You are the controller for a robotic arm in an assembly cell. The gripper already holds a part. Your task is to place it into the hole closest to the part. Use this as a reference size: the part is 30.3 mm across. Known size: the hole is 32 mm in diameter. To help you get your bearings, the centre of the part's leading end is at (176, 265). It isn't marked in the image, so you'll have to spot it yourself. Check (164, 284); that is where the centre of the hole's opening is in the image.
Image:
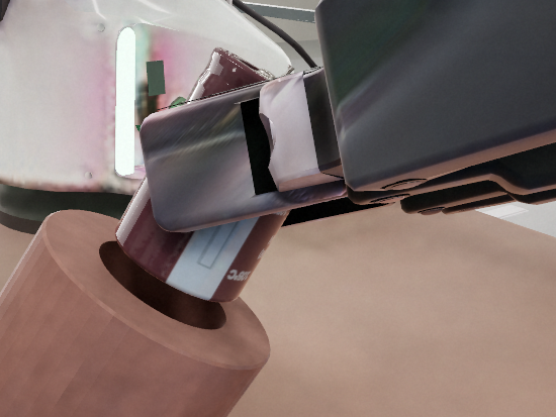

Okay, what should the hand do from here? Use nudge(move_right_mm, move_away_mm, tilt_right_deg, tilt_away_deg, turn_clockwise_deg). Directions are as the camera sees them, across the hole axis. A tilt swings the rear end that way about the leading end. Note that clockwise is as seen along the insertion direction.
nudge(0.1, 0.0, 3, -1, 0)

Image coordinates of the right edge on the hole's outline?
(225, 322)

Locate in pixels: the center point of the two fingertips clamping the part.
(203, 191)

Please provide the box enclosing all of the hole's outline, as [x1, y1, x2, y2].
[99, 240, 226, 329]

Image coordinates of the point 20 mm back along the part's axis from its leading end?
(221, 188)

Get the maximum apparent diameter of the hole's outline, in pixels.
147 px

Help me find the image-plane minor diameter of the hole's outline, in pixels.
49 px

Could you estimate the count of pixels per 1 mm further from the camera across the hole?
1.5

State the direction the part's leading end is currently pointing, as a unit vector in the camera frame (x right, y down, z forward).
[-0.52, 0.82, 0.22]

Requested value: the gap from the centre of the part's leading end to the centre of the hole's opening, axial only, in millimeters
5.1 mm

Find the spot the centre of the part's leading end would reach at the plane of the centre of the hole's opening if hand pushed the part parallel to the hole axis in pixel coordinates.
(164, 283)
